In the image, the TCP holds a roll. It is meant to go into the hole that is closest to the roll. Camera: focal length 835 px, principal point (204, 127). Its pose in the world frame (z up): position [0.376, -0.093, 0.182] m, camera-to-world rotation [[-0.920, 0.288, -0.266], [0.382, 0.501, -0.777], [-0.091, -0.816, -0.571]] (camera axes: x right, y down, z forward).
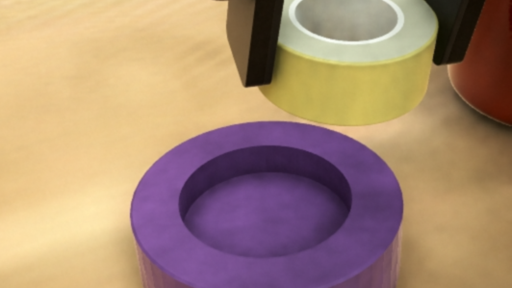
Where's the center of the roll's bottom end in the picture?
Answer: (339, 75)

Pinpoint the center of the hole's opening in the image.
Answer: (264, 196)

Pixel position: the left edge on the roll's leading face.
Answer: (253, 72)

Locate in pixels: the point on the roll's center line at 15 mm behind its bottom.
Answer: (344, 25)

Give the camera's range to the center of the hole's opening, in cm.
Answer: 24.7 cm

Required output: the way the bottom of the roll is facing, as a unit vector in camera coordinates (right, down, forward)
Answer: [0.01, 0.80, 0.61]

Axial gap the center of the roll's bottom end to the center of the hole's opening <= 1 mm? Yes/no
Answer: No

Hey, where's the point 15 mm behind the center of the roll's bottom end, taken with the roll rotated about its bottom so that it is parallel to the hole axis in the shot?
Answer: (339, 24)

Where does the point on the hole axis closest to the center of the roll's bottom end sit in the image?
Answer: (256, 75)

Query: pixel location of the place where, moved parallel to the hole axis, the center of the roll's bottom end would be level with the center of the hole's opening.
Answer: (338, 198)

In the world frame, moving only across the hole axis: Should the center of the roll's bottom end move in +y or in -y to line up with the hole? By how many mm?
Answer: -y, 11 mm

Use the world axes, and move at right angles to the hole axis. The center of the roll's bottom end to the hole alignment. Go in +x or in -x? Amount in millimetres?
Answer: +x, 19 mm

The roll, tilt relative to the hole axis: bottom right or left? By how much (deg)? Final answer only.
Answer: Left, 5°

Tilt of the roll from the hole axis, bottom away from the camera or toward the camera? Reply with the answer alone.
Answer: Away

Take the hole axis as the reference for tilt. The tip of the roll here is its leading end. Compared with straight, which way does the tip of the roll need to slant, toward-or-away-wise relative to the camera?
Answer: Toward the camera

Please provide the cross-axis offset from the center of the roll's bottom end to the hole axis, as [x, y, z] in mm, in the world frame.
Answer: [18.7, -10.9, 0.0]

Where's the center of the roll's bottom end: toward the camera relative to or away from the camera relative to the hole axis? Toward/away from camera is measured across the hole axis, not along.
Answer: Toward

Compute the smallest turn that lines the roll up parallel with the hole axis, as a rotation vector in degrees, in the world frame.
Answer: [4, 4, 0]
